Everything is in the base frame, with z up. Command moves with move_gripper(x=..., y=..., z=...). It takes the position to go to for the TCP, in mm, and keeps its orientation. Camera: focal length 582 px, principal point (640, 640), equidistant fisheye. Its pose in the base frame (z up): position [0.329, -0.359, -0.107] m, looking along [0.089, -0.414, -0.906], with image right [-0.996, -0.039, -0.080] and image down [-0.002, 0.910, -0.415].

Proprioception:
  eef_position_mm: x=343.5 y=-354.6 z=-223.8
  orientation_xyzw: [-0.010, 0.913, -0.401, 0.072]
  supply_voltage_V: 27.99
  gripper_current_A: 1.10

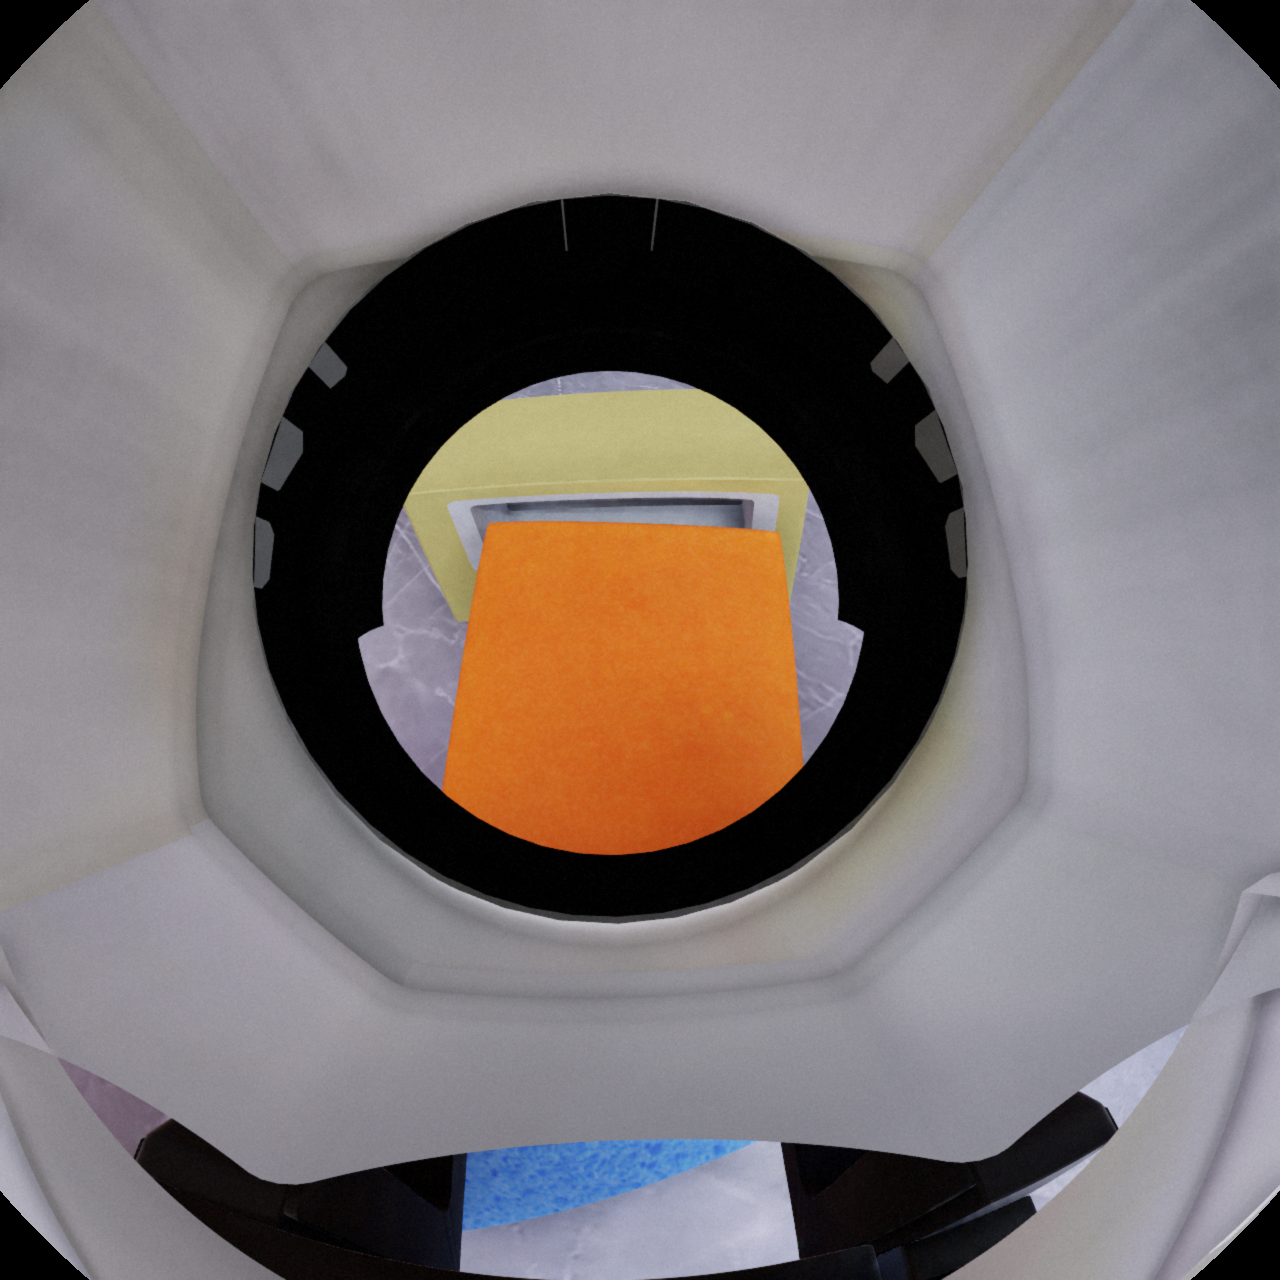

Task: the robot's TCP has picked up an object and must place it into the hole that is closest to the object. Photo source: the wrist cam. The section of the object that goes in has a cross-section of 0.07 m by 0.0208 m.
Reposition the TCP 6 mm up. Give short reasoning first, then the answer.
Now at x=343.5 y=-354.6 z=-223.8
Move by x=0.0 y=0.0 z=6.0
x: 343.5 + 0.0 = 343.5
y: -354.6 + 0.0 = -354.6
z: -223.8 + 6.0 = -217.8
So: move_gripper(x=343.5, y=-354.6, z=-217.8)
